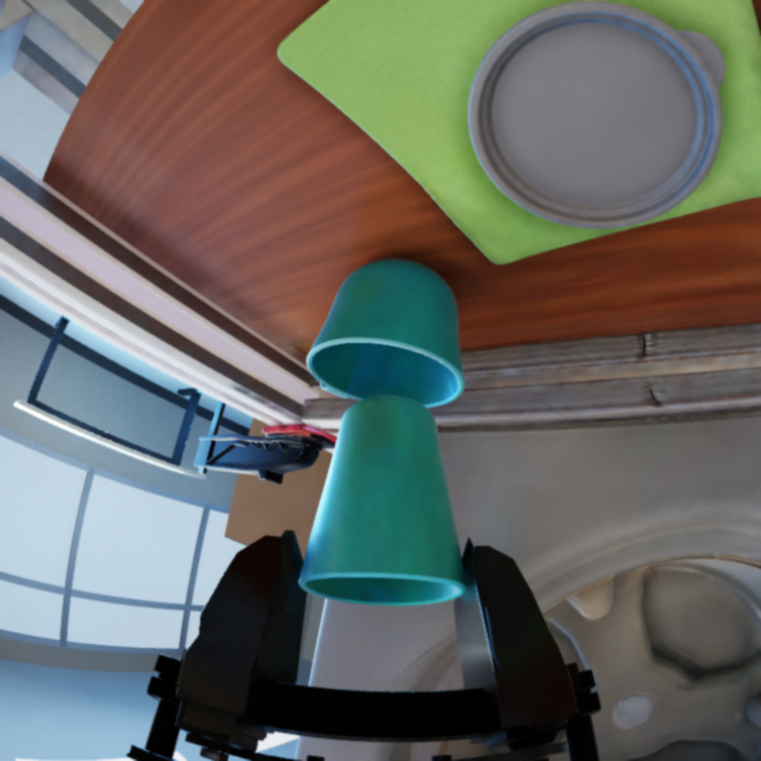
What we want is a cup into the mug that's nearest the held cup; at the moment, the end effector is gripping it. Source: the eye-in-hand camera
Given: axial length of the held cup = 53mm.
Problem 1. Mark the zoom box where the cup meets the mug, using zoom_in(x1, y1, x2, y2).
zoom_in(170, 250, 580, 660)
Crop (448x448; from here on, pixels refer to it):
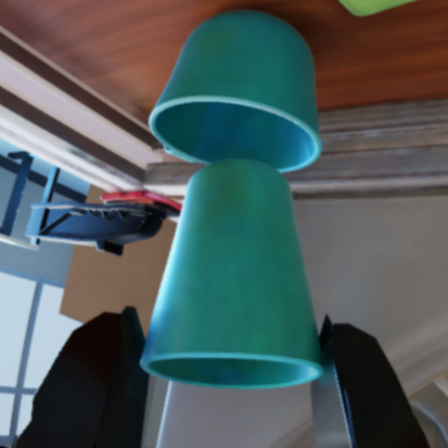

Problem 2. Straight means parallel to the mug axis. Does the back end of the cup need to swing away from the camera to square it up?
Yes

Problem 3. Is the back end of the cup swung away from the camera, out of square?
No

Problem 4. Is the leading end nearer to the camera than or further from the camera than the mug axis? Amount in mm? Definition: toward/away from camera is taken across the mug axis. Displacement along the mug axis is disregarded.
nearer, 11.8 mm

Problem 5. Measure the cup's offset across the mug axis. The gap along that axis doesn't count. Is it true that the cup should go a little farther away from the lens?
Yes

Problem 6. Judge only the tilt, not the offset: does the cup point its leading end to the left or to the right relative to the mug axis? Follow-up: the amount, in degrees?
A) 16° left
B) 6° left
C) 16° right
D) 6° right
B

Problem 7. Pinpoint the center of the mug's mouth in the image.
[233, 143]

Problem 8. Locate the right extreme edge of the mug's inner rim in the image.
[314, 156]

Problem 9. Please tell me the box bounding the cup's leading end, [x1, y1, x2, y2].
[187, 157, 290, 217]

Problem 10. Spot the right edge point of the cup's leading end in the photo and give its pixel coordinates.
[289, 194]

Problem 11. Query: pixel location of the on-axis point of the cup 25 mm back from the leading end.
[236, 268]

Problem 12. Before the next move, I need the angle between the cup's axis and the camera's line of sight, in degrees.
54°

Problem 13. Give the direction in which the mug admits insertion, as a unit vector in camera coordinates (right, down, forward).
[0.17, -0.91, 0.38]

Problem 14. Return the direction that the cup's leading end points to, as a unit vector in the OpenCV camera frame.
[0.04, -0.74, 0.67]

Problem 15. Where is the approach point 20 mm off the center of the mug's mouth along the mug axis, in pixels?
[223, 200]

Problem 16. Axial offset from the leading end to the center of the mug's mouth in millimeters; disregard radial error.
19.4 mm

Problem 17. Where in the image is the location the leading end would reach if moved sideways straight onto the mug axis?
[223, 198]

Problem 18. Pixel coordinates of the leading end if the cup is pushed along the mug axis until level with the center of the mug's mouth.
[249, 130]

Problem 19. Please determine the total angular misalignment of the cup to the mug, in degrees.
21°

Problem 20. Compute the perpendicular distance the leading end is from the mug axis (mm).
12.5 mm
